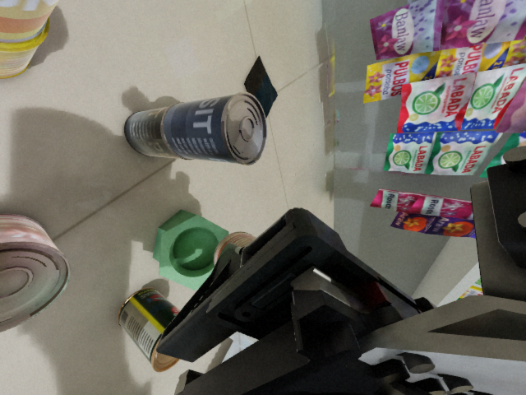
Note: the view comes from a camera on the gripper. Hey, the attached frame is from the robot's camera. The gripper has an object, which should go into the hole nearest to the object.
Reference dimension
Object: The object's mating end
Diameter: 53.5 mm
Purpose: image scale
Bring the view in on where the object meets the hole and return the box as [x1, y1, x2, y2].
[120, 160, 320, 360]
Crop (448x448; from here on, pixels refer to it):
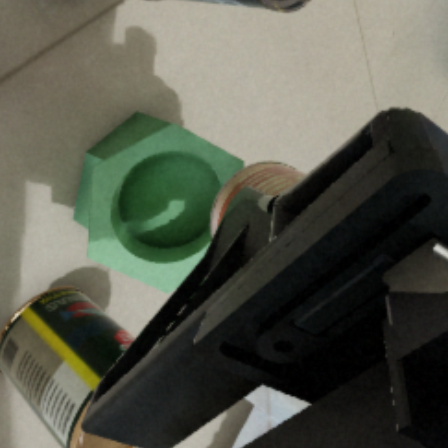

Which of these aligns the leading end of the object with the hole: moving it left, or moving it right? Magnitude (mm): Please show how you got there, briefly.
Leading end at (265,216), hole at (171,206)
Gap along the axis ≈ 34.9 mm
Pushed straight in, it lands at (253,204)
Its miss has a component of 82.3 px right
Scale that way ≈ 1.87 px/mm
Offset = 82.3 / 1.87 = 44.0 mm
So: 44.0 mm left

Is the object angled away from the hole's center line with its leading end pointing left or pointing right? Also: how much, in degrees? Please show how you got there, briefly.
Leading end at (265,216)
10 mm back along its center line: (271,221)
If it were straight, that would be at (270,220)
The difference has a component of 1.8 px right
At about 2.11 px/mm, that's 1.8 / 2.11 = 0.9 mm
Its tail end leans asin(0.9 / 10) = 5° that way, so its leading end points left
So: 5 deg left

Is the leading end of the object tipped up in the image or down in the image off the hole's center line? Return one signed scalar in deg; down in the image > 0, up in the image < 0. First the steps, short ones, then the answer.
Leading end at (265,216)
10 mm back along its center line: (271,221)
If it were straight, that would be at (270,220)
The difference has a component of 1.4 px down in the image
At about 2.21 px/mm, that's 1.4 / 2.21 = 0.6 mm
Its tail end leans asin(0.6 / 10) = 3° that way, so its leading end points up in the image
So: -3

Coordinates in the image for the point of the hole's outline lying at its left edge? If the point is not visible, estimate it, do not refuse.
(110,209)

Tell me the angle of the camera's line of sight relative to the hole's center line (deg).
9

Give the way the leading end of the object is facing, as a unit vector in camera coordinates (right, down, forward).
[-0.41, 0.05, 0.91]

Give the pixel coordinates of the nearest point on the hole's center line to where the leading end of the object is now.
(170,218)
